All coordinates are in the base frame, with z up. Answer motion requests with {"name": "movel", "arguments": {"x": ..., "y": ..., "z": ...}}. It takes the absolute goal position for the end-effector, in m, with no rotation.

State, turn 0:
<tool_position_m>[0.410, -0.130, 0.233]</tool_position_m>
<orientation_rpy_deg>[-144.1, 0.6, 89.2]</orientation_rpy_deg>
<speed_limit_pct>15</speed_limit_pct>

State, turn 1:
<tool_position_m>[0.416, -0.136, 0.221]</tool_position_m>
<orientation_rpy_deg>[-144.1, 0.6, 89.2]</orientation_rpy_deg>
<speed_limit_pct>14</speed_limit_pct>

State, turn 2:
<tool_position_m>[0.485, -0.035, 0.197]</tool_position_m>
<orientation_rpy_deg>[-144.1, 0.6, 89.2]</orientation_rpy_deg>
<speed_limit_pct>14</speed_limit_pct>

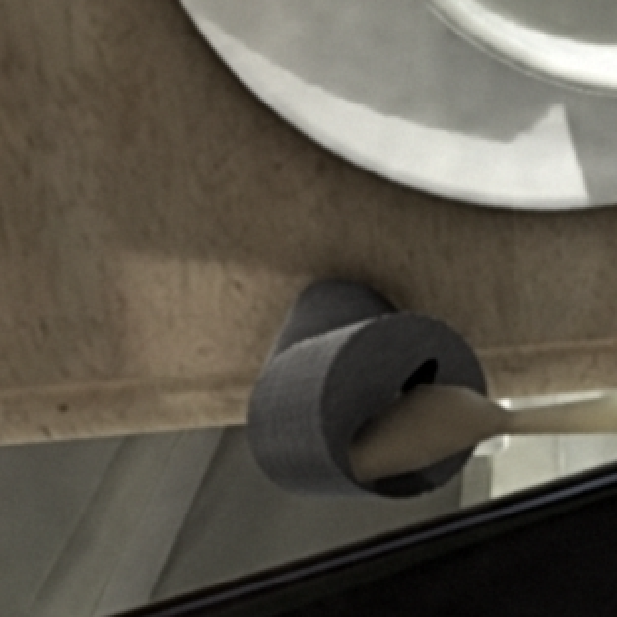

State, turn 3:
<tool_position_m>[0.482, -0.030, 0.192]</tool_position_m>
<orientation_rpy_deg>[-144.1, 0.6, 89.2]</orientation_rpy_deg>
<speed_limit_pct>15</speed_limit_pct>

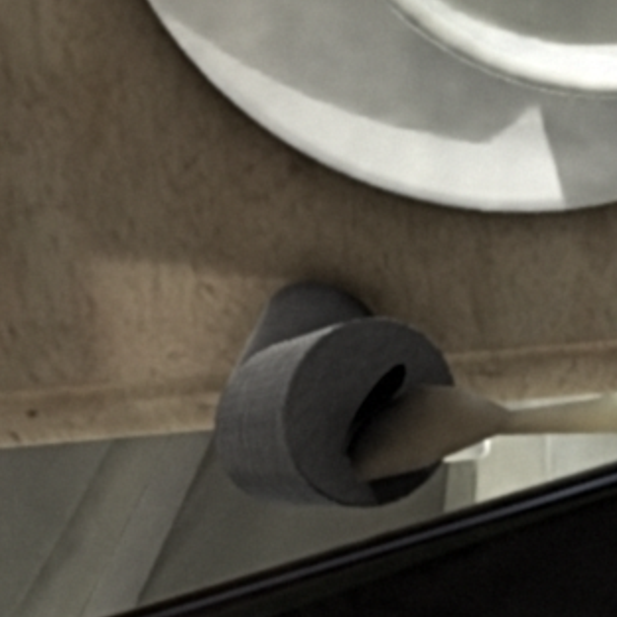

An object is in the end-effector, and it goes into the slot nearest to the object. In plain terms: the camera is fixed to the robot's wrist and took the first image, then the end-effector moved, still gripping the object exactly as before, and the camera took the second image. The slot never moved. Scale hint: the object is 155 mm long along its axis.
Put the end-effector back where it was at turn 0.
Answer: {"name": "movel", "arguments": {"x": 0.410, "y": -0.130, "z": 0.233}}
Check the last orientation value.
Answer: [-144.1, 0.6, 89.2]
